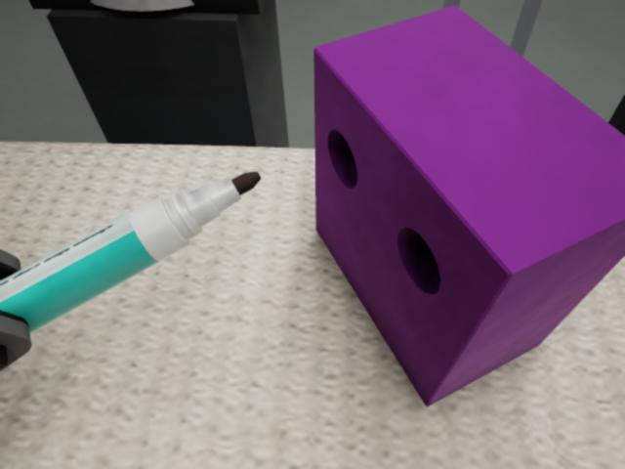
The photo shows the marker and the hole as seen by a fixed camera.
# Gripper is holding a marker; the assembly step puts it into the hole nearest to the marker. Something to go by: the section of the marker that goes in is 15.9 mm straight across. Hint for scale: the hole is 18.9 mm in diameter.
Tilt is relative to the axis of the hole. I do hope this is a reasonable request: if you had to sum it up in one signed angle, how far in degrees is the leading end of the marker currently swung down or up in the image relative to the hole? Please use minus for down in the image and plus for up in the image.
+8.4°
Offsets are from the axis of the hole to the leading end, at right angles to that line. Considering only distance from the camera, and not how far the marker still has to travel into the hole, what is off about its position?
It is too close to the camera
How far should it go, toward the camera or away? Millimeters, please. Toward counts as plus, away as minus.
-3 mm
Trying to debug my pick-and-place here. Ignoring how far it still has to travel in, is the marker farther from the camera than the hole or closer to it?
Closer
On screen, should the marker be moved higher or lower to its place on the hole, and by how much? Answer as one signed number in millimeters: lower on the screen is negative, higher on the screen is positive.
-4 mm
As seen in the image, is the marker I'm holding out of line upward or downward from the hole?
upward
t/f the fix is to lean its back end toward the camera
true
